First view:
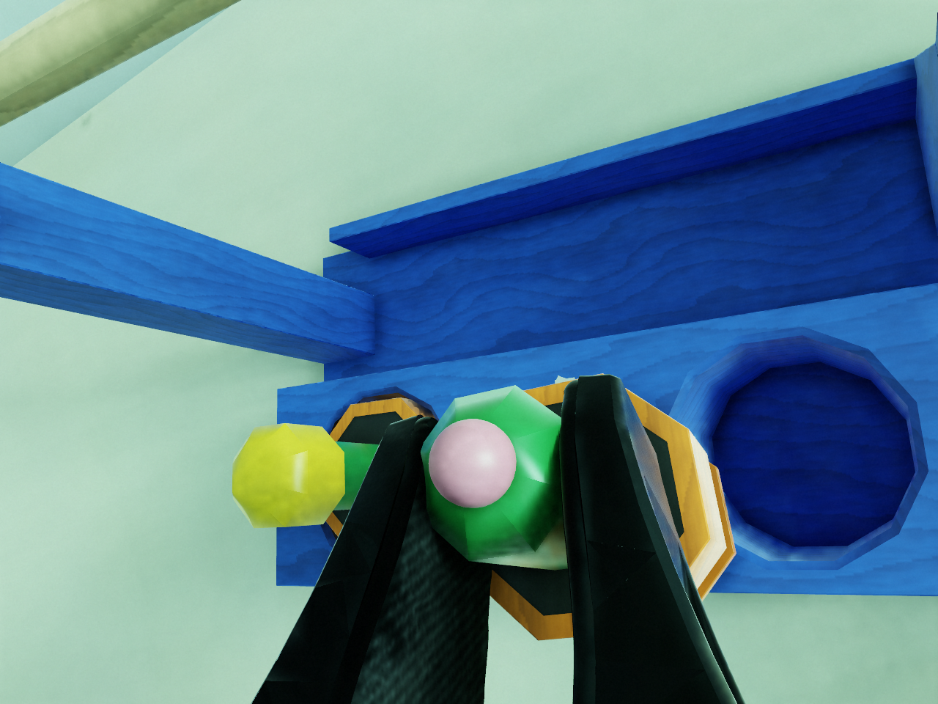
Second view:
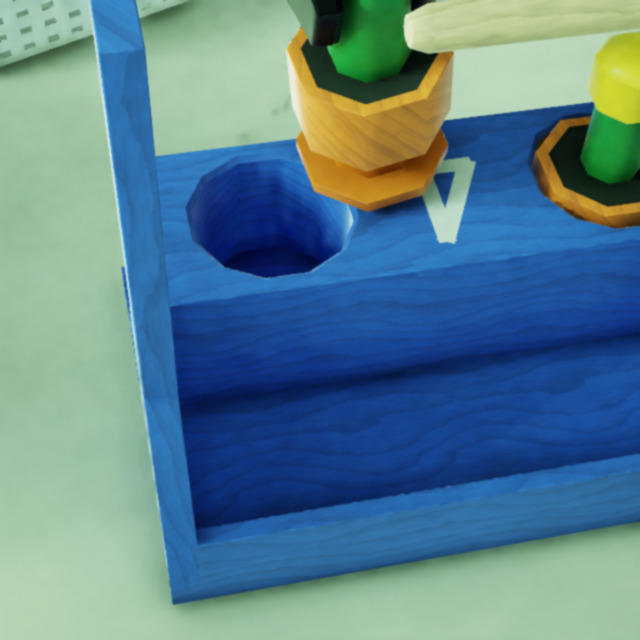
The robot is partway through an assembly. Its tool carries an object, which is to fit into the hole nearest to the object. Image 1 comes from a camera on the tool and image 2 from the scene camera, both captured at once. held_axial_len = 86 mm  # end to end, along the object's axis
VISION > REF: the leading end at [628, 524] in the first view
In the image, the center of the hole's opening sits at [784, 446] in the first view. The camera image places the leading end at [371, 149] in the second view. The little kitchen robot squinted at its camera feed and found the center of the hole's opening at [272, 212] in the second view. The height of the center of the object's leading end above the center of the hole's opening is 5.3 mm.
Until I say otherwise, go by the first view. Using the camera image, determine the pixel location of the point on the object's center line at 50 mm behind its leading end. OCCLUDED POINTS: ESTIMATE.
[555, 496]
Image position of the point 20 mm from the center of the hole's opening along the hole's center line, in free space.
[769, 442]
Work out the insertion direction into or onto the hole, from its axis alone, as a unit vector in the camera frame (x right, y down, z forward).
[0.50, 0.15, 0.85]
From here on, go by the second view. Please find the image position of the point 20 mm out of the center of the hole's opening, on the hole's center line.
[272, 160]
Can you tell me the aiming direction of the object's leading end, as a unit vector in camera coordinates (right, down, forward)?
[0.05, 0.50, 0.87]
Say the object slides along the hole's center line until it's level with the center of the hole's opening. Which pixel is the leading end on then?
[370, 163]
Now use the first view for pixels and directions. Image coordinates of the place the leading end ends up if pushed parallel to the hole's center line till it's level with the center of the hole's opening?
[636, 523]
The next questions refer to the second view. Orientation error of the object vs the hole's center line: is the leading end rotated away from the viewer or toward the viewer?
Away
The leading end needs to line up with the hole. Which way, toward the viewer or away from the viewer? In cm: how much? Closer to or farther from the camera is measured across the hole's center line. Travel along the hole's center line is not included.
Toward, 2.12 cm
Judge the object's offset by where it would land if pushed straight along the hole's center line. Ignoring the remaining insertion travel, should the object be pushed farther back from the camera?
No.
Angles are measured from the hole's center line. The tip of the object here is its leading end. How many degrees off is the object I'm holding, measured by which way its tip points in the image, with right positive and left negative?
4.3°
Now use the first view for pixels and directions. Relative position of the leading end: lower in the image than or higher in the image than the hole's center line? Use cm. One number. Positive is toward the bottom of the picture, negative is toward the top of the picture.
1.57
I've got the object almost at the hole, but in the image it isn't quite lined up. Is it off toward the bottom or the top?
bottom
